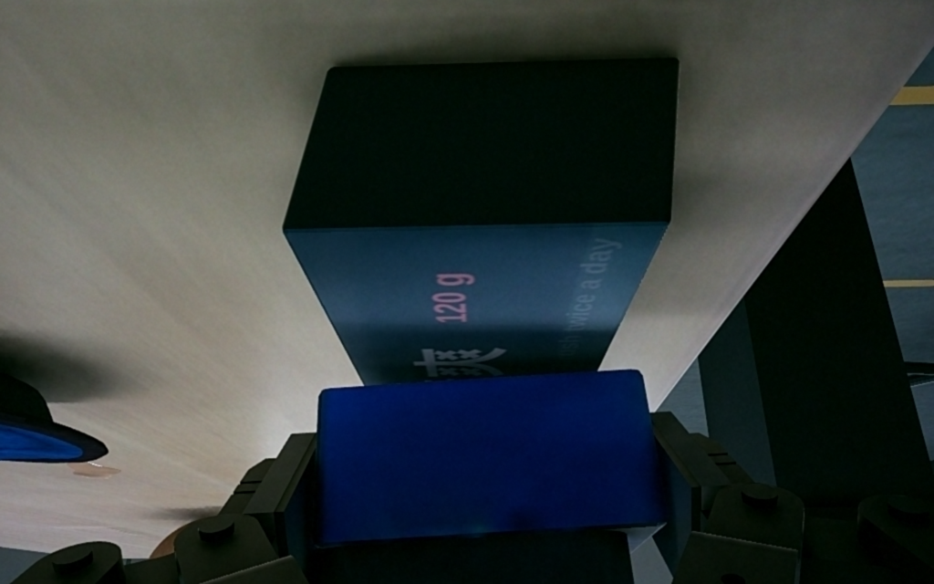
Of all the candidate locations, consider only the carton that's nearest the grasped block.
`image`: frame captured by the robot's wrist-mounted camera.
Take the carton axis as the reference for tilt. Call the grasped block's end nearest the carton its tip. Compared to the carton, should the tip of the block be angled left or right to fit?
Right.
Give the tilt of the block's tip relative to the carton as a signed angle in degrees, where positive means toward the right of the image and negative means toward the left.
-3°
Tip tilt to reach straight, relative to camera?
4° toward the camera.
